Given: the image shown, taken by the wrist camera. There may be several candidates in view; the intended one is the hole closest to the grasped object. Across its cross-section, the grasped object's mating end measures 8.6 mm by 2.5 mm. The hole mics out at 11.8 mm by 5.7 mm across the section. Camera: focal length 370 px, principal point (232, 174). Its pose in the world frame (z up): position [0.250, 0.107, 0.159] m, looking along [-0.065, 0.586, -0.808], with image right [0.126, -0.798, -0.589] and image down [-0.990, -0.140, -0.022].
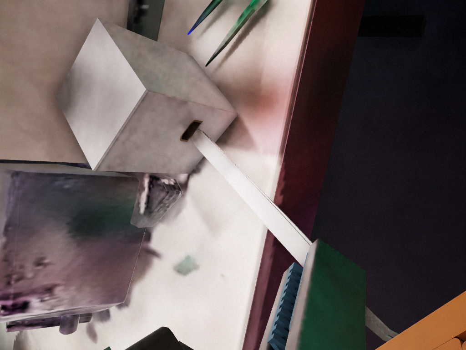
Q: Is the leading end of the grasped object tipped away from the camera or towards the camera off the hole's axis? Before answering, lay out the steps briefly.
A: If it were straight, the grasped object would be seen about 57° from end-on
It's seen about 63° from end-on
Its back end leans 63 - 57 = 6° away from the camera, so its leading end points towards the camera
Answer: towards
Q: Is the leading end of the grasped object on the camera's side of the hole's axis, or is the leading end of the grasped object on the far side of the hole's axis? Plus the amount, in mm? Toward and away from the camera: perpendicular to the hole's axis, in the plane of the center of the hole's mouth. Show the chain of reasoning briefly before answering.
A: Leading end at (194, 133), hole at (190, 131)
Gap along the axis ≈ 0.5 mm
Pushed straight in, it lands at (194, 133)
Its miss has a component of 4.1 px away from the camera
Scale that way ≈ 1.12 px/mm
Offset = 4.1 / 1.12 = 3.7 mm
Answer: far side, 3.7 mm
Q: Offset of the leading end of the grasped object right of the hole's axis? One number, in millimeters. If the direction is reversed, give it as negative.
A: 1.0
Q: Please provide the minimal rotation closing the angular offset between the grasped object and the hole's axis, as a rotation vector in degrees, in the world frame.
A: [-6, 5, -4]
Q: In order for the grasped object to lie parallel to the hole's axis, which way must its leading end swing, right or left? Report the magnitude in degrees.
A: right, 8°
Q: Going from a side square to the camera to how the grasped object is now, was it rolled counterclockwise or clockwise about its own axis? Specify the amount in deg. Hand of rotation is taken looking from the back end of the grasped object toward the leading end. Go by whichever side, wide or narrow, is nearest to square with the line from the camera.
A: counterclockwise, 24°
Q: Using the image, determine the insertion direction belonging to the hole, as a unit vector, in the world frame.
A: [0.64, 0.77, 0.00]
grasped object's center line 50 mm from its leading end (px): (262, 205)
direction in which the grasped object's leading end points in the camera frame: [-0.65, -0.69, 0.31]
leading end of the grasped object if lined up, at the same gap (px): (190, 131)
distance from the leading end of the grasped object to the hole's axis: 3.8 mm
